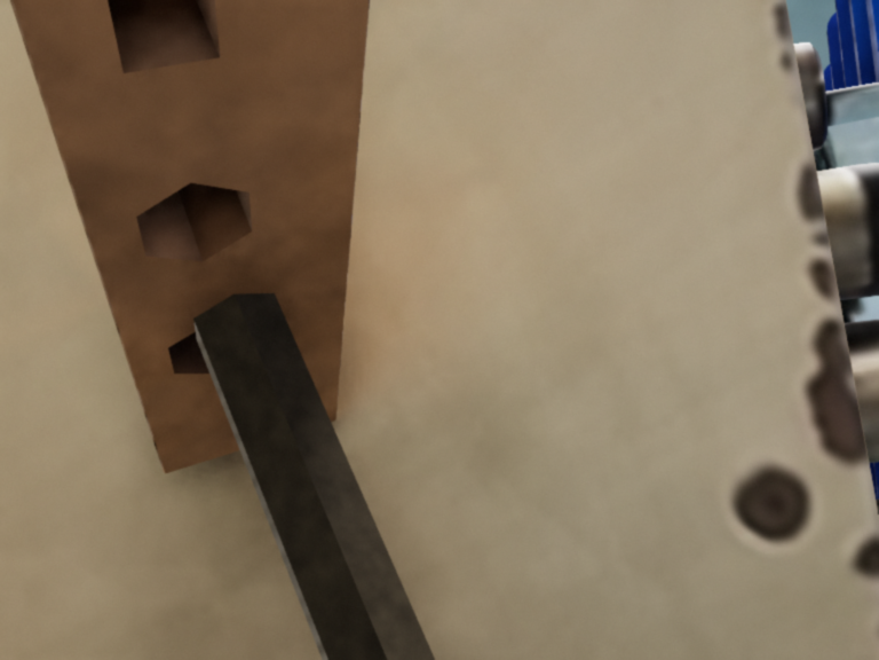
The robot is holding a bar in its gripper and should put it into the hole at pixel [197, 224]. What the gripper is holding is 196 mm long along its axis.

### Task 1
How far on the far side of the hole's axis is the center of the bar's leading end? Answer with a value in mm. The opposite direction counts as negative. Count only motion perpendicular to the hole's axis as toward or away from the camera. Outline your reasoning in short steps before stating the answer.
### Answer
Leading end at (235, 316), hole at (197, 224)
Gap along the axis ≈ 5.9 mm
Pushed straight in, it lands at (220, 274)
Its miss has a component of 54.5 px farther from the camera
Scale that way ≈ 5.79 px/mm
Offset = 54.5 / 5.79 = 9.4 mm
Answer: 9.4
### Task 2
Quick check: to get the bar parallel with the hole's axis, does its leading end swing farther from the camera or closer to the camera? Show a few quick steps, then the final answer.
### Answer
If it were straight, the bar would be seen about 57° from end-on
It's seen about 64° from end-on
Its tail end leans 64 - 57 = 7° farther from the camera, so its leading end points closer to the camera
Answer: Farther
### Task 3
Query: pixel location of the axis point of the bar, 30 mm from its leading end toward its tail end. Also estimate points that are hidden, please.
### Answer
(343, 576)
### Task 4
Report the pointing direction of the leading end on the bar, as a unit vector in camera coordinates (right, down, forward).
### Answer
[-0.43, -0.84, 0.34]
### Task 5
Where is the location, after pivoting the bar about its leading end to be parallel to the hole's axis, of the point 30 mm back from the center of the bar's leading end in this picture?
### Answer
(327, 575)
